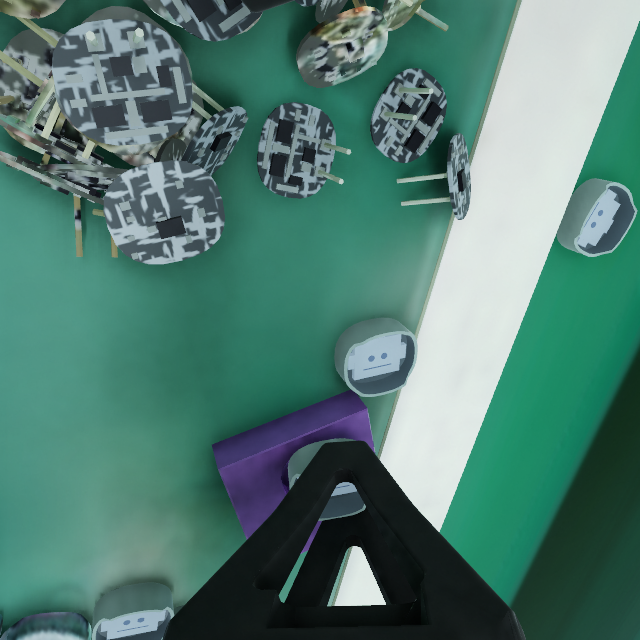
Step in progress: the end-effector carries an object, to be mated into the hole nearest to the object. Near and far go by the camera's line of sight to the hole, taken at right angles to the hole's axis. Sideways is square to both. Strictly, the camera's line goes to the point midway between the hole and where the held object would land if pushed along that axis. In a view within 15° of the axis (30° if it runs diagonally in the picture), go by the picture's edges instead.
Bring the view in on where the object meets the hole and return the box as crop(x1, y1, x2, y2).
crop(220, 360, 410, 550)
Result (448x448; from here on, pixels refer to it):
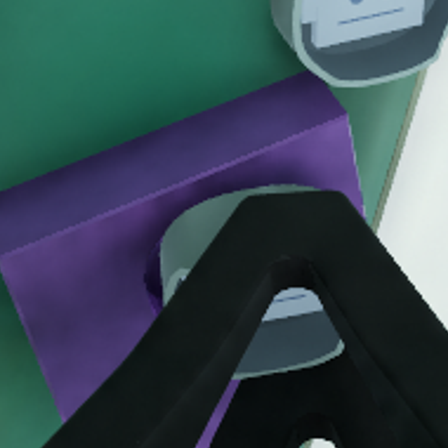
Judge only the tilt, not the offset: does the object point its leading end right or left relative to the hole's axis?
Right
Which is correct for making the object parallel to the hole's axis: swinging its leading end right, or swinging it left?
Left
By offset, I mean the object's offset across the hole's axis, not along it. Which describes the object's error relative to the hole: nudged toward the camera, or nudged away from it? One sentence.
It's nudged toward the camera.
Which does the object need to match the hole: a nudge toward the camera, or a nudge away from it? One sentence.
It needs a nudge away from the camera.
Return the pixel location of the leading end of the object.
(258, 250)
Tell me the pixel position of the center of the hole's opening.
(238, 261)
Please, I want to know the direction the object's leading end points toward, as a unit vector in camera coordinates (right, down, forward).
[-0.12, -0.47, 0.87]
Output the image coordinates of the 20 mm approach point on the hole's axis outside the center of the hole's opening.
(288, 357)
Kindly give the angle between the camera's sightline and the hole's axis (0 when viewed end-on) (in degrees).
47°
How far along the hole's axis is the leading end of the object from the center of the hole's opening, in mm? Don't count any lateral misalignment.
6 mm
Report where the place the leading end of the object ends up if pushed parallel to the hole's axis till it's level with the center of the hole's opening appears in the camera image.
(243, 223)
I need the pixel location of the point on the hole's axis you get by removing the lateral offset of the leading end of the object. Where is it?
(252, 288)
